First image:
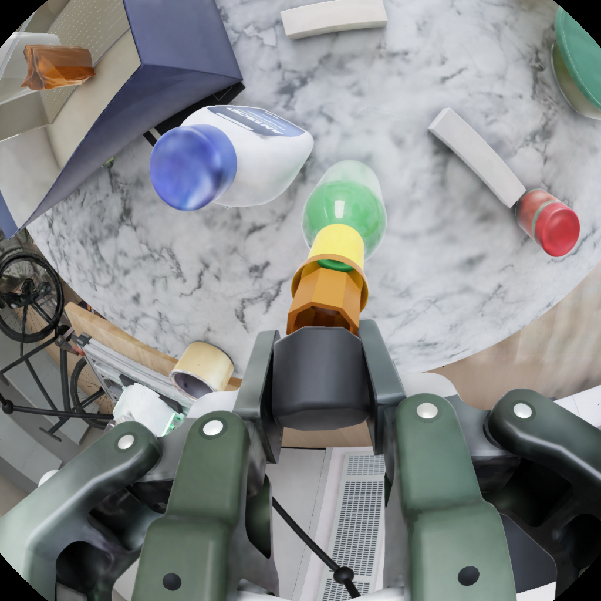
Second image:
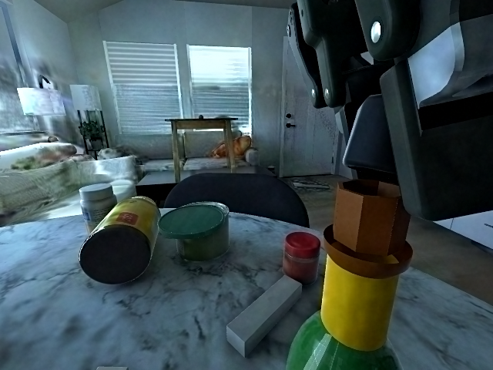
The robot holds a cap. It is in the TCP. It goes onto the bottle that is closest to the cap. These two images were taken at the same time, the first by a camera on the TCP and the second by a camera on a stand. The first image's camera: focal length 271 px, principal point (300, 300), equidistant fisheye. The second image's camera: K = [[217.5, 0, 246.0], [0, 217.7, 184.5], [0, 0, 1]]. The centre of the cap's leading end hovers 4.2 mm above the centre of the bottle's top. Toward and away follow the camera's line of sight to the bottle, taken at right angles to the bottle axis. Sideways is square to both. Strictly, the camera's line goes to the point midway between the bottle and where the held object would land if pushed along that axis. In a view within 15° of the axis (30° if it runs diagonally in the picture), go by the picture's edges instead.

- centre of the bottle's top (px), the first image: (321, 331)
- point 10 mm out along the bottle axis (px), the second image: (377, 156)
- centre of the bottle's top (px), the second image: (372, 187)
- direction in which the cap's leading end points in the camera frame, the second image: [-0.25, 0.96, 0.11]

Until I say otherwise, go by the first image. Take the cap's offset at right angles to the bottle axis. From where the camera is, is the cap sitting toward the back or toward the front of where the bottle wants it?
back

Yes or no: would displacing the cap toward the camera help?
Yes
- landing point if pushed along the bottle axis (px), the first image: (321, 338)

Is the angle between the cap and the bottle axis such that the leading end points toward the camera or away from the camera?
toward
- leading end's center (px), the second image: (384, 175)
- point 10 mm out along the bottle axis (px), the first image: (315, 357)
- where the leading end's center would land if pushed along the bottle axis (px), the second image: (382, 187)
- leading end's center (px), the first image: (318, 348)
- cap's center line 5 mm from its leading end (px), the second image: (390, 159)
